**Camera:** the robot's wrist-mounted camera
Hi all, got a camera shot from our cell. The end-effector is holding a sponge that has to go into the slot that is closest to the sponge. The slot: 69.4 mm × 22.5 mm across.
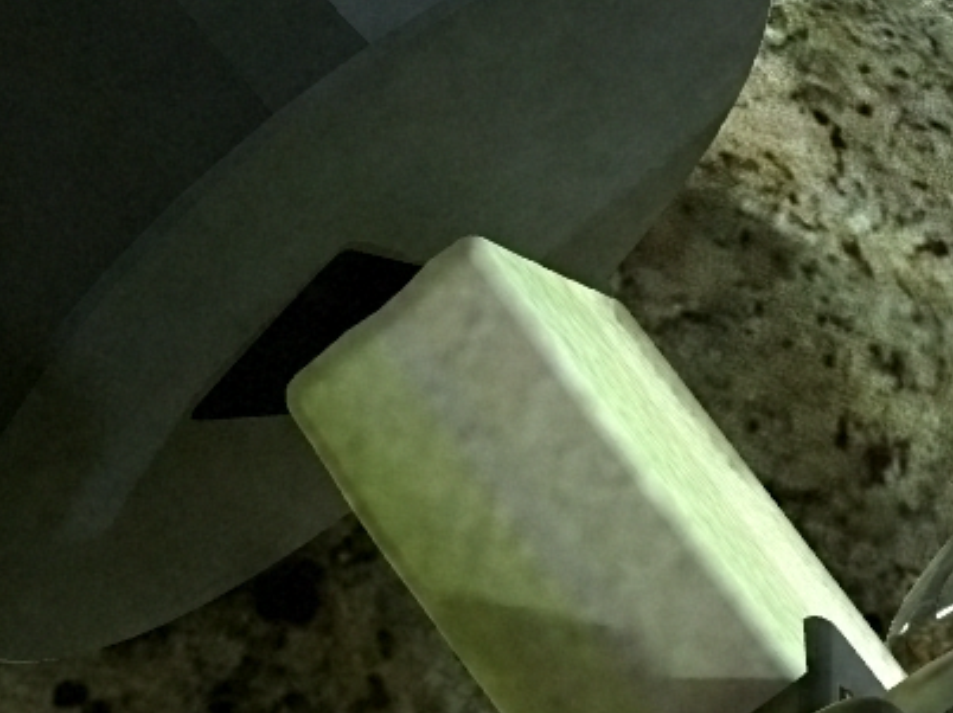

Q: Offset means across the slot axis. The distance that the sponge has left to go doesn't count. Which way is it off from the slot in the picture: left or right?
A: Right
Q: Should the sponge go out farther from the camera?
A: Yes
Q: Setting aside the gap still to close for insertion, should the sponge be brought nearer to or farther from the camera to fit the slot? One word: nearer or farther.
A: farther
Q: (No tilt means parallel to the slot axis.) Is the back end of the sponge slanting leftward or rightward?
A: It slants leftward.
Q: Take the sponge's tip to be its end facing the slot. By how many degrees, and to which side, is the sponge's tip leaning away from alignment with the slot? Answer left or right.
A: 6 degrees, right
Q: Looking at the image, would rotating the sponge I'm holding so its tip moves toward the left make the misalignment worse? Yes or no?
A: No
